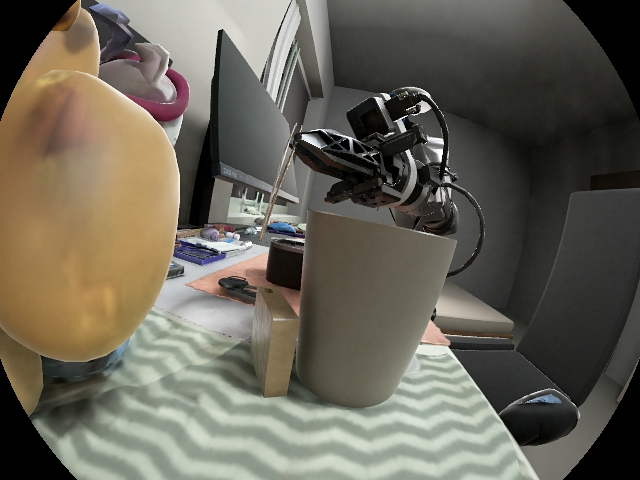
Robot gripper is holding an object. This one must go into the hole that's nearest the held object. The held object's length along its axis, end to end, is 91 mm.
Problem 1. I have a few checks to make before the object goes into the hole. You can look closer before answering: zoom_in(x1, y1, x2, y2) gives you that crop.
zoom_in(190, 180, 320, 310)
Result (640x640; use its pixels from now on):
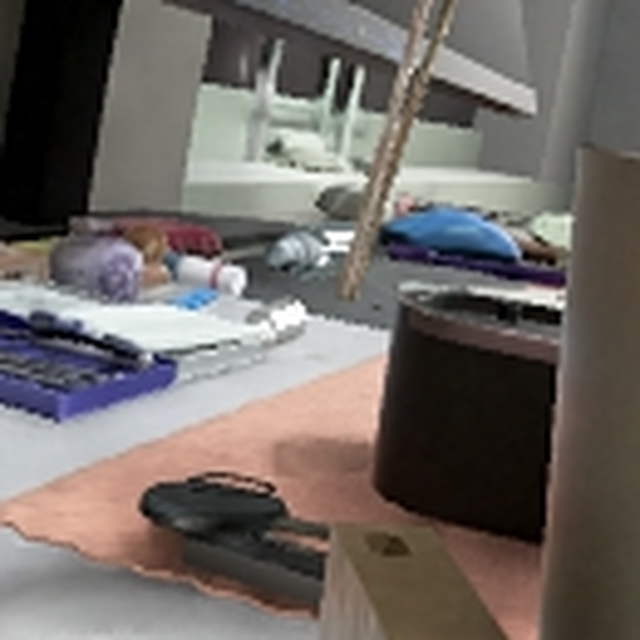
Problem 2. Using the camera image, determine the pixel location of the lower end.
x=344, y=300
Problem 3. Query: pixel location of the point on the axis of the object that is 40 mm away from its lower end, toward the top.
x=433, y=12
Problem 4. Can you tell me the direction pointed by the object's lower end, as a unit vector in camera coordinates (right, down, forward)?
[-0.22, 0.95, -0.23]
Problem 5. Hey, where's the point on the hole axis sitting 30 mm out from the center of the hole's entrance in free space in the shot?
x=422, y=308
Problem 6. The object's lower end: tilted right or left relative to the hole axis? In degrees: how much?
left, 6°
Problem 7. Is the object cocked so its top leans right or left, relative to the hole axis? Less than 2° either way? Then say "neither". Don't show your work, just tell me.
right
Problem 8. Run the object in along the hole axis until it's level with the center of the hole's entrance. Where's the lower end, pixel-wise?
x=314, y=518
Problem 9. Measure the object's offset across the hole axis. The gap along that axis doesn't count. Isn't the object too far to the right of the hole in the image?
No
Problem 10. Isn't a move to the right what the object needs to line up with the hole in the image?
Yes
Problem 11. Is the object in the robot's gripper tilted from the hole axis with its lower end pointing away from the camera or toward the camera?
toward
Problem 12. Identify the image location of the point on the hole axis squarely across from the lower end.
x=420, y=319
